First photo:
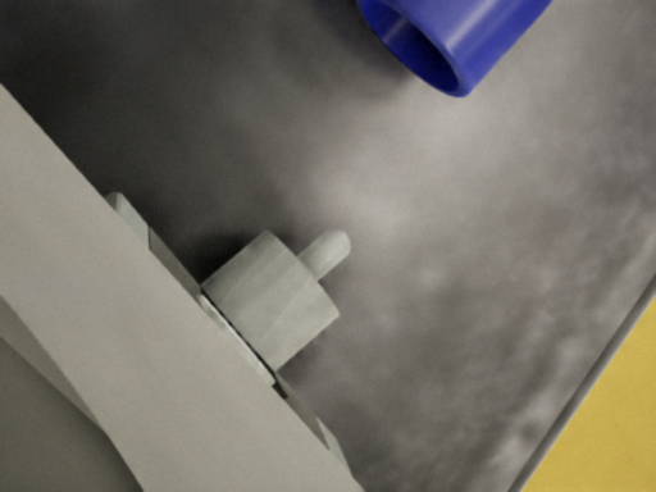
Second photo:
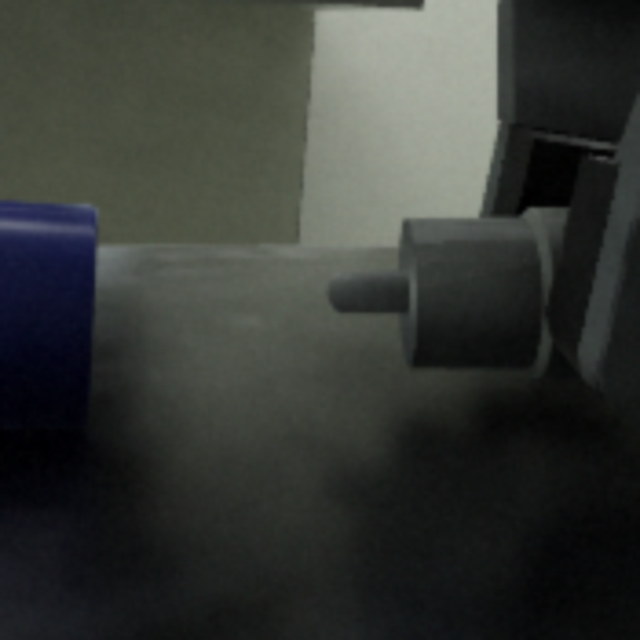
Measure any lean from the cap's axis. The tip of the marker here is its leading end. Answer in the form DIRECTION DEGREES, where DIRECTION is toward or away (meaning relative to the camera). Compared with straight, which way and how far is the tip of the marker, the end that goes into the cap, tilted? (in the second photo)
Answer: away 11.2

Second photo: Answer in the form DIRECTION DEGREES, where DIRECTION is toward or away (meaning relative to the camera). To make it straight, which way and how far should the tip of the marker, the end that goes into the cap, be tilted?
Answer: toward 11.2

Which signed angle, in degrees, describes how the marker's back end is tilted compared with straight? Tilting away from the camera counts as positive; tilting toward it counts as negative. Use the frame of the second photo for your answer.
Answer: -11.2°

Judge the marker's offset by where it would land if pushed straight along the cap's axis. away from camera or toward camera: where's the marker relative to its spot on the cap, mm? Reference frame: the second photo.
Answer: away from camera, 10 mm

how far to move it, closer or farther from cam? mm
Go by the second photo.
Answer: closer, 10 mm

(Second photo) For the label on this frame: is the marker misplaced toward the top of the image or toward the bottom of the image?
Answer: Top

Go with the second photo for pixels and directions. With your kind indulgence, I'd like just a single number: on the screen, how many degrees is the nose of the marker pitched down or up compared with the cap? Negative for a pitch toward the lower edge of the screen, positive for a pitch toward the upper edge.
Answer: -2.0°
